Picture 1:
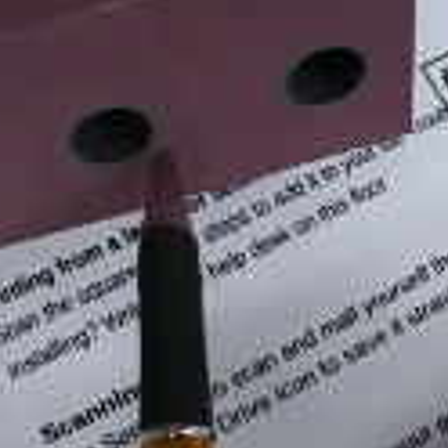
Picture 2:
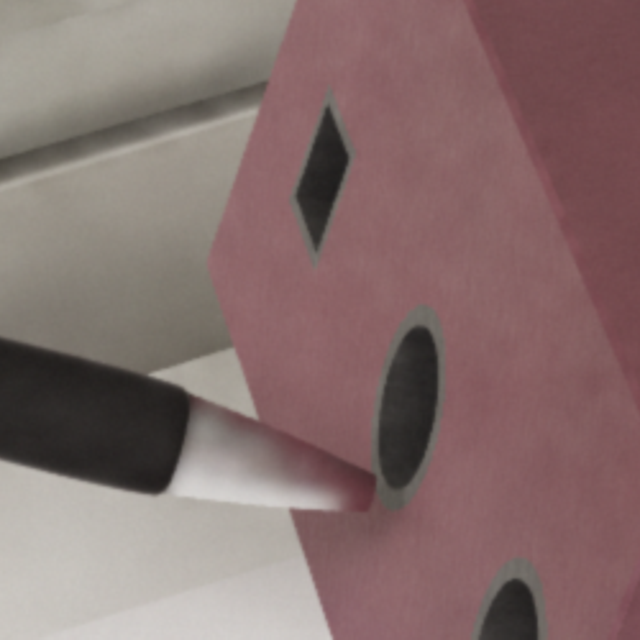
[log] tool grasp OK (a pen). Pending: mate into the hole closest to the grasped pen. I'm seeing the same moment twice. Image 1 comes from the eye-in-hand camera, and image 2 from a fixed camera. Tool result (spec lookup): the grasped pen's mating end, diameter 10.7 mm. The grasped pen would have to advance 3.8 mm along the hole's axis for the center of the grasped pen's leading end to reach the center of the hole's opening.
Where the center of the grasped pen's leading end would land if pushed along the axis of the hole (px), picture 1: (159,140)
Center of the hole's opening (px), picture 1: (111,136)

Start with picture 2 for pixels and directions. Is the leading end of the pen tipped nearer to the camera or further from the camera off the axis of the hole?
Nearer

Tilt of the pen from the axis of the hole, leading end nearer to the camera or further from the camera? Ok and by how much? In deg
8.9 degrees nearer
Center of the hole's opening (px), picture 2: (408,407)

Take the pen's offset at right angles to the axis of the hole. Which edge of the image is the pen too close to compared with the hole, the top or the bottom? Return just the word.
bottom

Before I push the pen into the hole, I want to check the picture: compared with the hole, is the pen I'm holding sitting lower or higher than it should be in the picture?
lower

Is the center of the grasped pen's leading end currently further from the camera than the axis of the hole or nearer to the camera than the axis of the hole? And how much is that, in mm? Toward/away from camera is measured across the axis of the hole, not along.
4.7 mm nearer

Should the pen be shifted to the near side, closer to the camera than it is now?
No
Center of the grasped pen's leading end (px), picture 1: (163,155)
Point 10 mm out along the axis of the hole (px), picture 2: (303,390)
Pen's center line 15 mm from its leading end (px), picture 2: (209,451)
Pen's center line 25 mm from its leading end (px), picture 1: (169,274)
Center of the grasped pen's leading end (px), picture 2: (371,493)
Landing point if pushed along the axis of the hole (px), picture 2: (411,499)
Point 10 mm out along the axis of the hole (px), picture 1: (121,179)

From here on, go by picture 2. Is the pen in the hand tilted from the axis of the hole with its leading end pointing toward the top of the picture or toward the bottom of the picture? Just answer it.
Down

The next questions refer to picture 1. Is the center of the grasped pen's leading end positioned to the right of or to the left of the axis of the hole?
Right

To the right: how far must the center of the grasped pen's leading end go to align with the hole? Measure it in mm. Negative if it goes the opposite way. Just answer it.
-8.3

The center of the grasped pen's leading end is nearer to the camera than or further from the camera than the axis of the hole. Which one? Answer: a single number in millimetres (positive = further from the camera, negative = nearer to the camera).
4.4

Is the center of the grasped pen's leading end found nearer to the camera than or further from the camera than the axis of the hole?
Further
